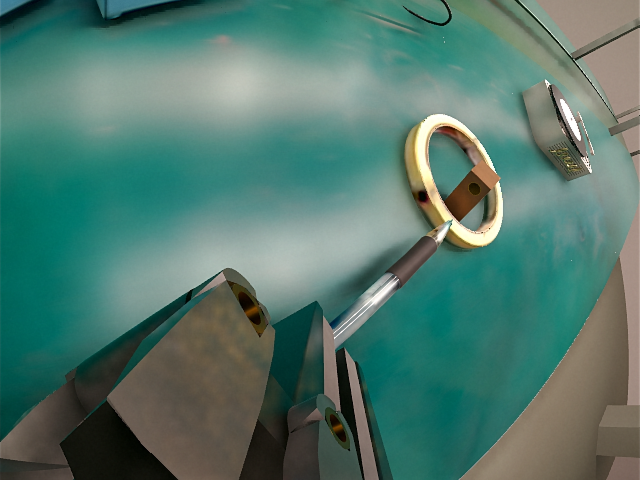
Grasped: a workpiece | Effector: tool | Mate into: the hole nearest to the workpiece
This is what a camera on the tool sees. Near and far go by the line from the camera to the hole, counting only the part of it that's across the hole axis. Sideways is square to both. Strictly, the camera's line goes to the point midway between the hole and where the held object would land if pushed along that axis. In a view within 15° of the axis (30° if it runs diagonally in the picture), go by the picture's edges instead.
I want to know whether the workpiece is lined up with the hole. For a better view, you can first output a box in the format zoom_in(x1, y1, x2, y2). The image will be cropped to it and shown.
zoom_in(390, 150, 490, 250)
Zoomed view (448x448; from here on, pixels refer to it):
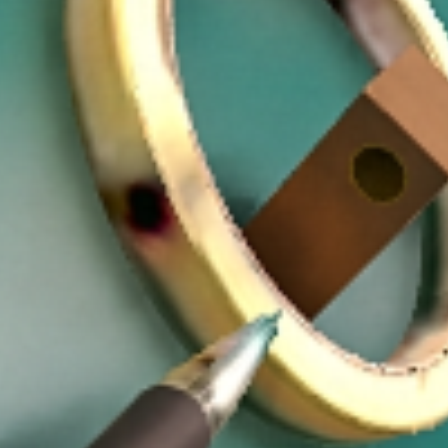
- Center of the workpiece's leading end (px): (280, 312)
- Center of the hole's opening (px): (378, 174)
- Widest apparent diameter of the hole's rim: 59 px
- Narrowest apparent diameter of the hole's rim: 48 px
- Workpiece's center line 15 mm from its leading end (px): (223, 371)
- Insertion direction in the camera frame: [0.71, -0.49, 0.51]
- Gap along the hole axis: 24.3 mm
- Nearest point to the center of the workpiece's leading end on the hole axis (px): (300, 253)
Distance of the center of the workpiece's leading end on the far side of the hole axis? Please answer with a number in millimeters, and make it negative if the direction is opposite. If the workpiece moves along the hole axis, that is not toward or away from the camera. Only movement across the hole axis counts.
8.2
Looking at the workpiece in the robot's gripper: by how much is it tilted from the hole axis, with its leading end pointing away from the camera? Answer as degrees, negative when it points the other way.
1
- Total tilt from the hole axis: 1°
